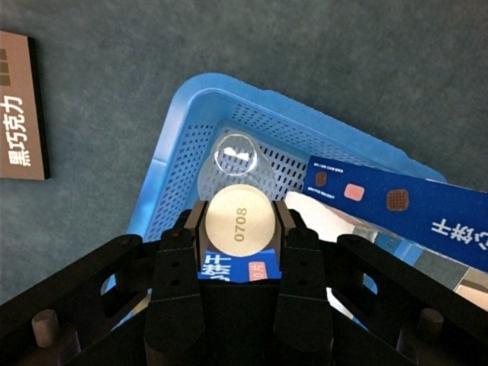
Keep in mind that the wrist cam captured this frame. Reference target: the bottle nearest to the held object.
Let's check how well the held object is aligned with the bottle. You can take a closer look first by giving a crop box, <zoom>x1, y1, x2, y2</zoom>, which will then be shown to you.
<zoom>190, 160, 290, 260</zoom>
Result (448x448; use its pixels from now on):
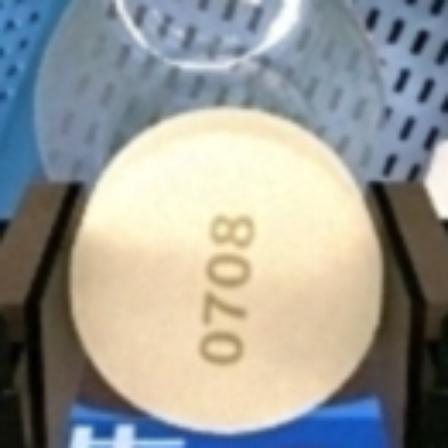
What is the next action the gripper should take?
Swing the held object's back end 4.1° away from the viewer, pivoting on its leading end. Move the held object 2 mm to the left. Then slide it straight on.
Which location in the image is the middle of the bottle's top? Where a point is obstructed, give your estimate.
(211, 183)
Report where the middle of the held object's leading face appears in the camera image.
(226, 244)
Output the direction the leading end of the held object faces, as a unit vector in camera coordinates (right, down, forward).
[-0.02, -0.20, 0.98]
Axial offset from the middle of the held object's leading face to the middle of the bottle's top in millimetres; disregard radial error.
22 mm
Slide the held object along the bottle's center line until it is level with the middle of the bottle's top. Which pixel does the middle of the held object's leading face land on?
(224, 186)
